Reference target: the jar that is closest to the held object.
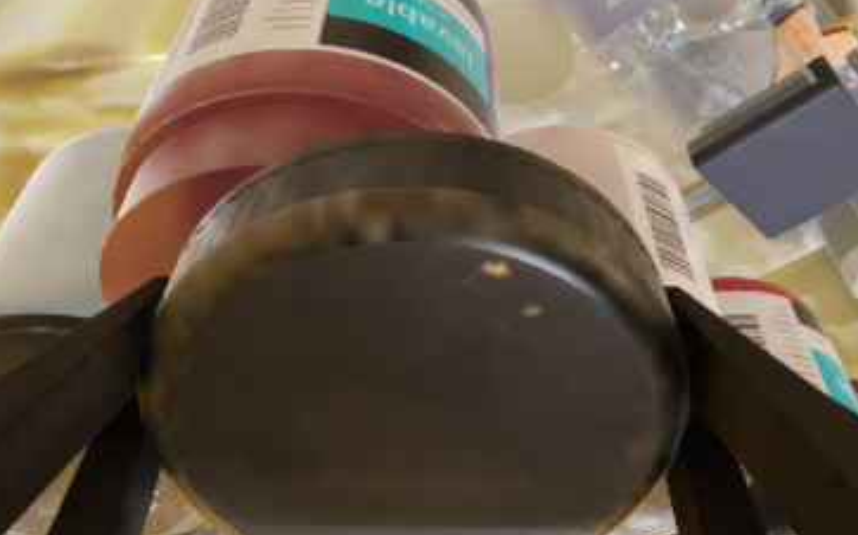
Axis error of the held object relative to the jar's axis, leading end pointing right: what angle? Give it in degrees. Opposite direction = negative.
1
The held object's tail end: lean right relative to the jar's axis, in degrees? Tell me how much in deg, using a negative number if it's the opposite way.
-1
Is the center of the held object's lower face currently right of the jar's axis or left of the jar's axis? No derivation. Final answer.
right
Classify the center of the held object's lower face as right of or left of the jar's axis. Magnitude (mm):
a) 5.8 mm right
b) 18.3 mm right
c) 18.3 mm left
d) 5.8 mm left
b
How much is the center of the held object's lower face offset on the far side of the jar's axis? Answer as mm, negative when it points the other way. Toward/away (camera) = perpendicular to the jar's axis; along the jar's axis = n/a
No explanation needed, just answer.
-10.4
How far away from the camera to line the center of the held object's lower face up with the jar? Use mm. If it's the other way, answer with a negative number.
10.4
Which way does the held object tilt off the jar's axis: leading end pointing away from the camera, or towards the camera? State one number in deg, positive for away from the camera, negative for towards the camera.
11
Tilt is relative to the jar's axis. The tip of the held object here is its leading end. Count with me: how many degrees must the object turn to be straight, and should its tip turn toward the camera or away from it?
11 degrees, toward the camera.
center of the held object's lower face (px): [417, 345]
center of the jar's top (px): [297, 304]
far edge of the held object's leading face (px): [390, 505]
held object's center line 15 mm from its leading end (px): [413, 435]
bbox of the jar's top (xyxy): [98, 165, 490, 407]
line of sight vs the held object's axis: 45 degrees
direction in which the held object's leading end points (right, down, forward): [0.00, -0.44, 0.90]
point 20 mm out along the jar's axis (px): [276, 424]
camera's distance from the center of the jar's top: 13.0 cm
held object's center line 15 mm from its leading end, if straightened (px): [414, 450]
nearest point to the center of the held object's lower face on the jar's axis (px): [284, 376]
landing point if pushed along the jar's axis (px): [419, 273]
